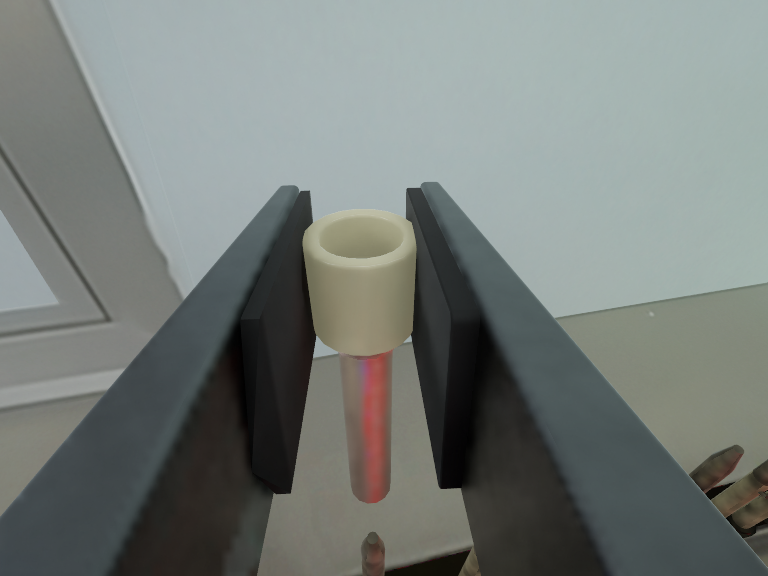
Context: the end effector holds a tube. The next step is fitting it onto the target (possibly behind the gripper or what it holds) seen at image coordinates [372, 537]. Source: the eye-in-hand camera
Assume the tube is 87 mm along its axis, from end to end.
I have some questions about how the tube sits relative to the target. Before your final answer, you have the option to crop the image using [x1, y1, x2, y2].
[270, 420, 420, 570]
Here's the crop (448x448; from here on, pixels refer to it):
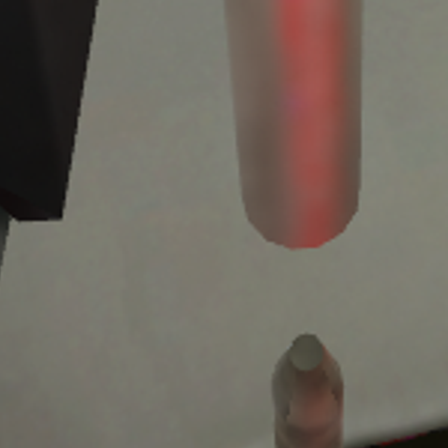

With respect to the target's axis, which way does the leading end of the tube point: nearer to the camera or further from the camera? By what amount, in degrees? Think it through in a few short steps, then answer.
If it were straight, the tube would be seen about 22° from end-on
It's seen about 29° from end-on
Its back end leans 29 - 22 = 7° further from the camera, so its leading end points nearer to the camera
So: 7 deg nearer

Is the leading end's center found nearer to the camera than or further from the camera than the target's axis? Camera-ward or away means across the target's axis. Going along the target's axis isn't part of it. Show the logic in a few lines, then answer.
Leading end at [301, 189], target at [306, 351]
Gap along the axis ≈ 33.8 mm
Pushed straight on, it lands at [304, 308]
Its miss has a component of 43.1 px further from the camera
Scale that way ≈ 9.26 px/mm
Offset = 43.1 / 9.26 = 4.7 mm
So: Further

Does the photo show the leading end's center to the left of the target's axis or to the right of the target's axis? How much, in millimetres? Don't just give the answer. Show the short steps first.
Leading end at [301, 189], target at [306, 351]
Gap along the axis ≈ 33.8 mm
Pushed straight on, it lands at [304, 308]
Its miss has a component of 1.2 px to the left
Scale that way ≈ 8.44 px/mm
Offset = 1.2 / 8.44 = 0.1 mm
So: 0.1 mm left

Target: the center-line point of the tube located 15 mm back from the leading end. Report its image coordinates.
[297, 106]

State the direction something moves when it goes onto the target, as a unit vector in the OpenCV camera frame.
[-0.01, 0.73, 0.68]

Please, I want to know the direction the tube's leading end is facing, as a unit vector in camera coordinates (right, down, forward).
[0.00, 0.80, 0.60]

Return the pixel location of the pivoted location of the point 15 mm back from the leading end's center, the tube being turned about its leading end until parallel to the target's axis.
[299, 122]
